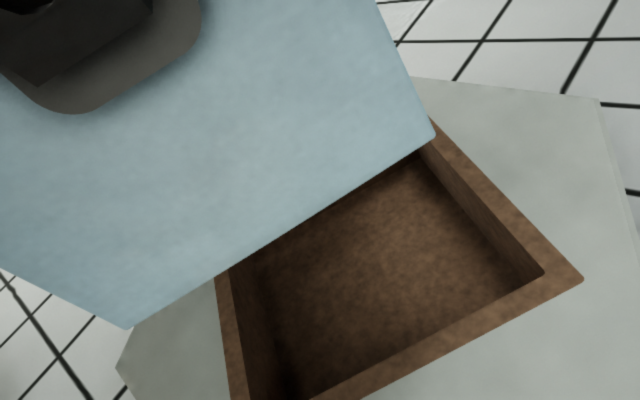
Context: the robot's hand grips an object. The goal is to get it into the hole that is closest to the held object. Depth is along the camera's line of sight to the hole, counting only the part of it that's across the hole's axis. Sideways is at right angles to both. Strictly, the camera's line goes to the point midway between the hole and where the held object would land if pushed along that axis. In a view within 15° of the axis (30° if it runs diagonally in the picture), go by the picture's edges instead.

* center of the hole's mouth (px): [343, 239]
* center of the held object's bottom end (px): [246, 141]
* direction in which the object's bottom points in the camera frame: [0.47, 0.57, 0.67]
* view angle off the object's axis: 59.6 degrees
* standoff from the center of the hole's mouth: 36.7 mm
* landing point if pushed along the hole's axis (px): [309, 226]

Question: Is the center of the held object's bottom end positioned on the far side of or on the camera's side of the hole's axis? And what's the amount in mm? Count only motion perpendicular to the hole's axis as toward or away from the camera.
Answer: 12.1 mm to the far side

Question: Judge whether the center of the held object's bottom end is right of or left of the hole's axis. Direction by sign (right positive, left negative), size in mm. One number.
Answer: -5.8

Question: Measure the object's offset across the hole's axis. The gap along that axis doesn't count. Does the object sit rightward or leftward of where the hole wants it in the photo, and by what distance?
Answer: Leftward, 5.8 mm

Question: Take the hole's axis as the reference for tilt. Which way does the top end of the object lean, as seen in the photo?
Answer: Left

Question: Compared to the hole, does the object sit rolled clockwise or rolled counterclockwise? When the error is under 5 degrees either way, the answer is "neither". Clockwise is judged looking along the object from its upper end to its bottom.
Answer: neither

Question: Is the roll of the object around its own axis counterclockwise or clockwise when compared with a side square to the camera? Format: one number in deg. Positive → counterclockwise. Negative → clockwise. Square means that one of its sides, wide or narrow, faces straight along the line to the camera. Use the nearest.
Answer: -13.9
